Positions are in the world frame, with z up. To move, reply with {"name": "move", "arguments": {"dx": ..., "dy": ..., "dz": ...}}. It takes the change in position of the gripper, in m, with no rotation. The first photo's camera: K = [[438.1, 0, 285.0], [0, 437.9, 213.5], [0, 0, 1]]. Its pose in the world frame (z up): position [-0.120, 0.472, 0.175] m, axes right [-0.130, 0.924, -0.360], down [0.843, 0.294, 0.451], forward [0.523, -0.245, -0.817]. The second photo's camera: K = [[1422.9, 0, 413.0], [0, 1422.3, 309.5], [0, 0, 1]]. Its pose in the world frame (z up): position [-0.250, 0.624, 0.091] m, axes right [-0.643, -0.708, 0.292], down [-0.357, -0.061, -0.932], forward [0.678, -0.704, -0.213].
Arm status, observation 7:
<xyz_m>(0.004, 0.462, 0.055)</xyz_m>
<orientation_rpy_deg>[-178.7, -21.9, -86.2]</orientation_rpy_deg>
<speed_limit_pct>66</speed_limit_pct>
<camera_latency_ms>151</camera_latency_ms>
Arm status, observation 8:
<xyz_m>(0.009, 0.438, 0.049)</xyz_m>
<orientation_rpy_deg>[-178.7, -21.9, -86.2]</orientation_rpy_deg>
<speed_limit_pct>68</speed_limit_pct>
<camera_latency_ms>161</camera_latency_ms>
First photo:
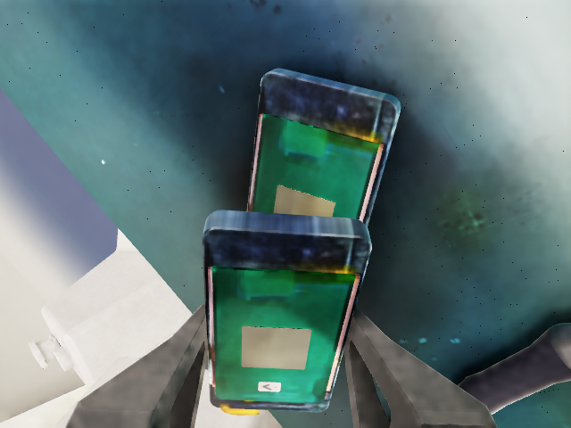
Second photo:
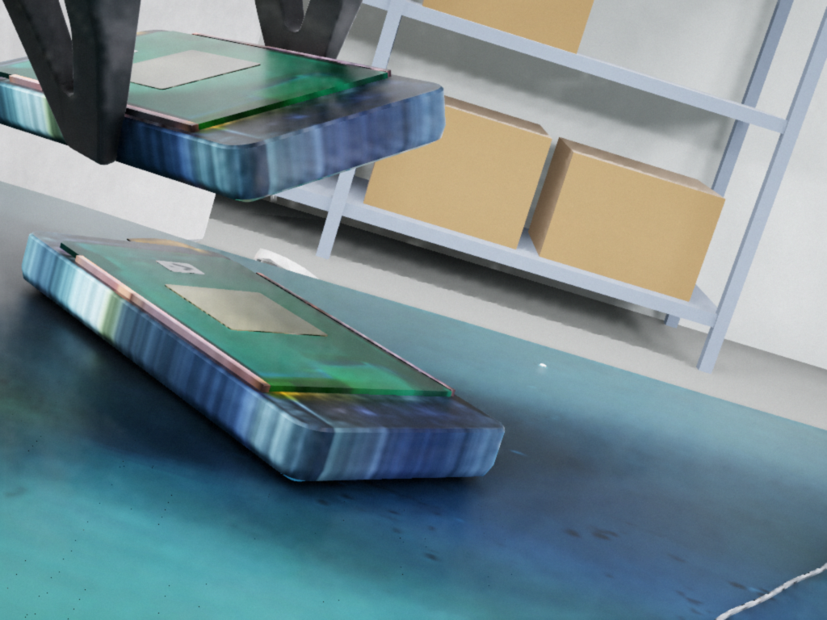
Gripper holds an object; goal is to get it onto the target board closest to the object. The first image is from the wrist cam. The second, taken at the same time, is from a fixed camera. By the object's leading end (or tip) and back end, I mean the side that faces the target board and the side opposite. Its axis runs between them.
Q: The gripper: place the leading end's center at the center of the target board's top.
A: {"name": "move", "arguments": {"dx": -0.029, "dy": -0.004, "dz": -0.032}}
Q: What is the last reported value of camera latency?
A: 161 ms
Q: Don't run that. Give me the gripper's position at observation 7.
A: (0.004, 0.462, 0.055)
